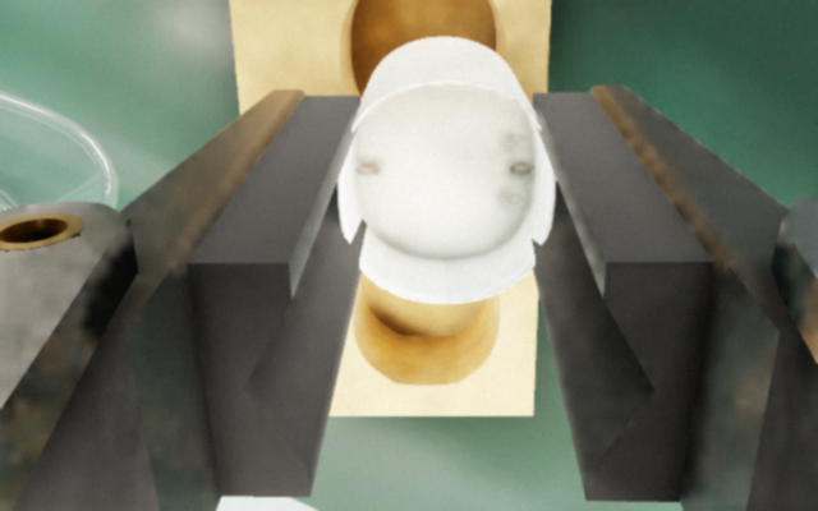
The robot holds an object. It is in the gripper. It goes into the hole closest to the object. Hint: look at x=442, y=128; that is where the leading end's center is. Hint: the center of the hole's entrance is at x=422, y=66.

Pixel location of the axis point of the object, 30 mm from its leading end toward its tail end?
x=445, y=188

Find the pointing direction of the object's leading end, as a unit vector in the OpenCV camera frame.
[0.02, -0.41, 0.91]

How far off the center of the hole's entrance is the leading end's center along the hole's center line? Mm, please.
Unclear when looking along the axis: roughly 0 to 13 mm. A look from the side would help.

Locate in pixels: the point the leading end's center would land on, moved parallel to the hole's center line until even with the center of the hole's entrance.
x=441, y=119

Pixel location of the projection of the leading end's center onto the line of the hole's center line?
x=422, y=73

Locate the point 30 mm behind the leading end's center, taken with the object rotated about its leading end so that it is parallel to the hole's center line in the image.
x=446, y=177

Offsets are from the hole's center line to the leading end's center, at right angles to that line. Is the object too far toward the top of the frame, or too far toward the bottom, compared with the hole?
Too far toward the bottom

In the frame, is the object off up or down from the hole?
down

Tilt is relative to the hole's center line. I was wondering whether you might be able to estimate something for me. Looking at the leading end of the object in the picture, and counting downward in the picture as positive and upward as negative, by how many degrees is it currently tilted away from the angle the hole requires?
-3°

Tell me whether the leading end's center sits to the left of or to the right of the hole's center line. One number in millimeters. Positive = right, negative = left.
3
